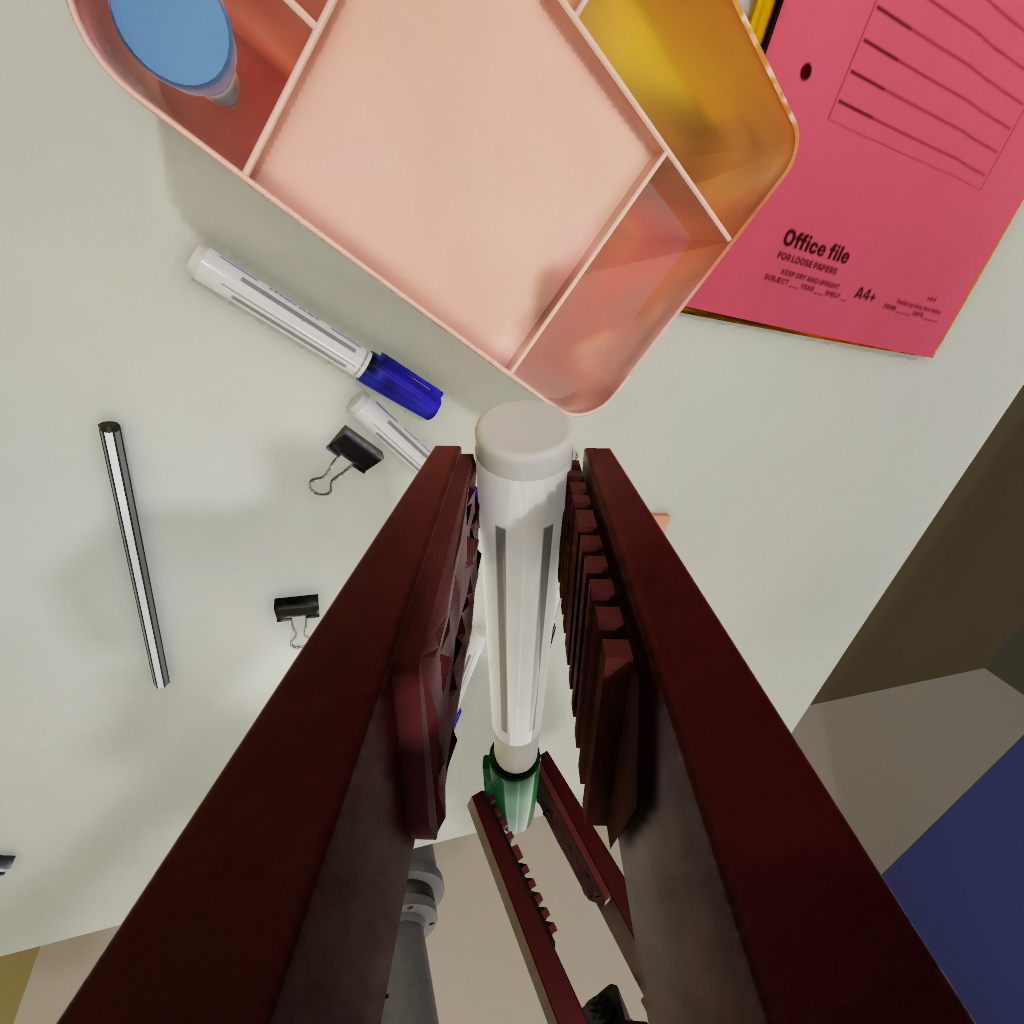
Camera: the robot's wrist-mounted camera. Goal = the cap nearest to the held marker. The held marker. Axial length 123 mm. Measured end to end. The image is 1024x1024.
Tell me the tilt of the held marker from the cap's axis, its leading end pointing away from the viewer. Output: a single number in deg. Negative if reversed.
8
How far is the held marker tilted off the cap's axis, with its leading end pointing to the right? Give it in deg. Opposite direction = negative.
-1
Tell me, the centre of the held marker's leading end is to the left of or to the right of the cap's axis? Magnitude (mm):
right, 0.4 mm
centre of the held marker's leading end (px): (515, 751)
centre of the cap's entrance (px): (514, 755)
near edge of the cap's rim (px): (514, 779)
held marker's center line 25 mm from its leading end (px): (516, 719)
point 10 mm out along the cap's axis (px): (514, 739)
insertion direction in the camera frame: [0.01, 0.79, 0.62]
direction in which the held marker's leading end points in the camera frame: [0.00, 0.70, 0.72]
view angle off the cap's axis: 26°
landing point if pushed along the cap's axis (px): (516, 753)
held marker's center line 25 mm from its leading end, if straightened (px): (515, 707)
